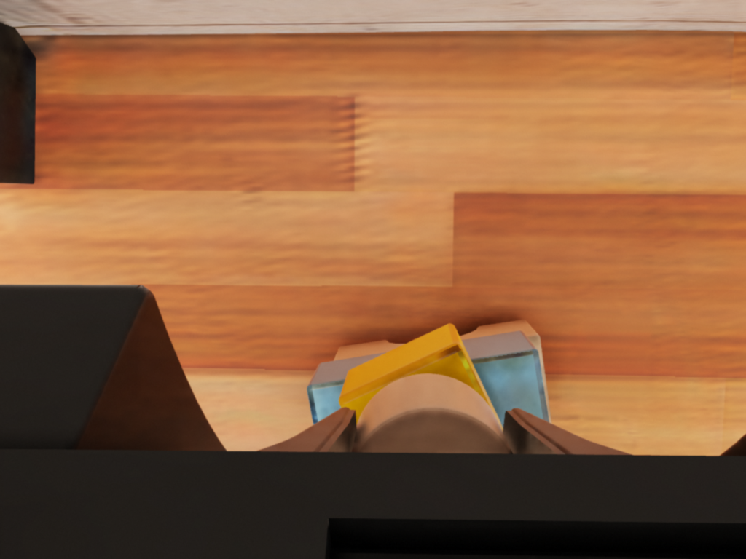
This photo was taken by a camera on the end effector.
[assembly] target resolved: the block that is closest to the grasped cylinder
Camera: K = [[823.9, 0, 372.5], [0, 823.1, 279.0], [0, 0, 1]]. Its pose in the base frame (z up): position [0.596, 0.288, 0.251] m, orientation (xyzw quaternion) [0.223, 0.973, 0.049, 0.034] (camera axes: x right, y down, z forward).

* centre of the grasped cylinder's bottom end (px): (427, 445)
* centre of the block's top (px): (426, 430)
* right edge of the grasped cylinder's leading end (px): (501, 440)
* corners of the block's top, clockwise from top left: (335, 400), (459, 342), (516, 461), (393, 516)
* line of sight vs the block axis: 17°
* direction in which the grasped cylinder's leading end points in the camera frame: [0.04, -0.07, 1.00]
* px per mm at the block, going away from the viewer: 4.4
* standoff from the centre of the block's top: 17.7 mm
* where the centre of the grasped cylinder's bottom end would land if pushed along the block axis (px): (425, 420)
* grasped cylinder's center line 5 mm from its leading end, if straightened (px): (427, 453)

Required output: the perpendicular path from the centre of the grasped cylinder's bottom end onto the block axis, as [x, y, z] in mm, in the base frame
[0.9, 2.2, 0.0]

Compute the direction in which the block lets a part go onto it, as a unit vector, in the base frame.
[0.00, 0.00, -1.00]

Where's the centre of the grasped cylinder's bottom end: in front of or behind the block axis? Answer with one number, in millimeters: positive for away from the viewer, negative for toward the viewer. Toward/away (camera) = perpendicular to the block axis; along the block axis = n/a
-2.3

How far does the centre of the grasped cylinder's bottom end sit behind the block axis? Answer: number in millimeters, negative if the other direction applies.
-2.3

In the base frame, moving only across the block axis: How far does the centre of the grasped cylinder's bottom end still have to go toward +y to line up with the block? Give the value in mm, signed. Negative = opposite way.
2.2

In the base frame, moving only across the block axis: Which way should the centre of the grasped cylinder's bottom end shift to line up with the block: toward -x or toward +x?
+x
